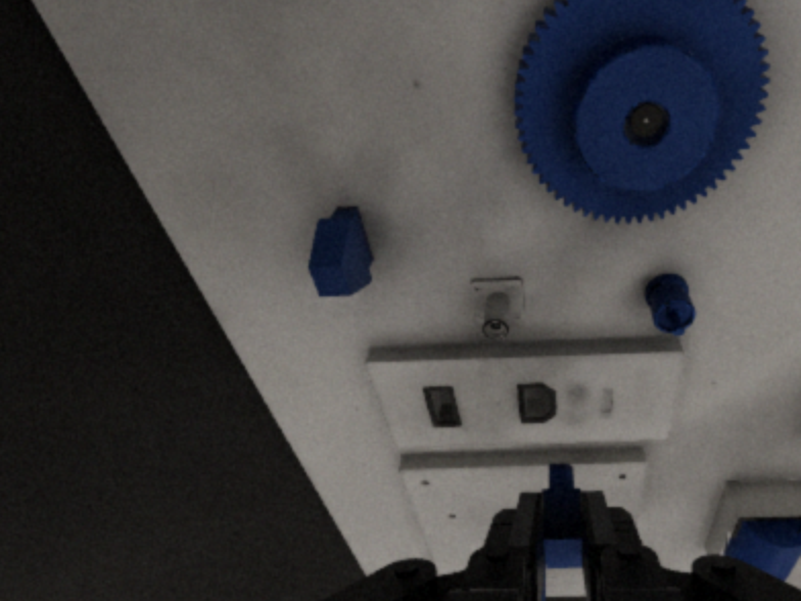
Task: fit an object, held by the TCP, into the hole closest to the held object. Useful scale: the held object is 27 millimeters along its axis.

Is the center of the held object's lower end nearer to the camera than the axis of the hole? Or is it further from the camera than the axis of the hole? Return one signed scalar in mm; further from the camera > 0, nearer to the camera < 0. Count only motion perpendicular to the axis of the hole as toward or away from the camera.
-0.2

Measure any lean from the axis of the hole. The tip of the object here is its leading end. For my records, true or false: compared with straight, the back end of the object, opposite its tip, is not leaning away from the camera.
False

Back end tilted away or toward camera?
away

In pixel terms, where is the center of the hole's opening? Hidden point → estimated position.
(537, 404)

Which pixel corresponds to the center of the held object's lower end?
(561, 476)

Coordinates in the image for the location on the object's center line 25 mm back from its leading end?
(563, 549)

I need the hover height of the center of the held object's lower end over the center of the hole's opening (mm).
33.4 mm

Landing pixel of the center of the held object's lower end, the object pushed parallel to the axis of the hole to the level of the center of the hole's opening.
(558, 403)

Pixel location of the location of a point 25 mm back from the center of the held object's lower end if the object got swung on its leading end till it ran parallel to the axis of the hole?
(565, 546)
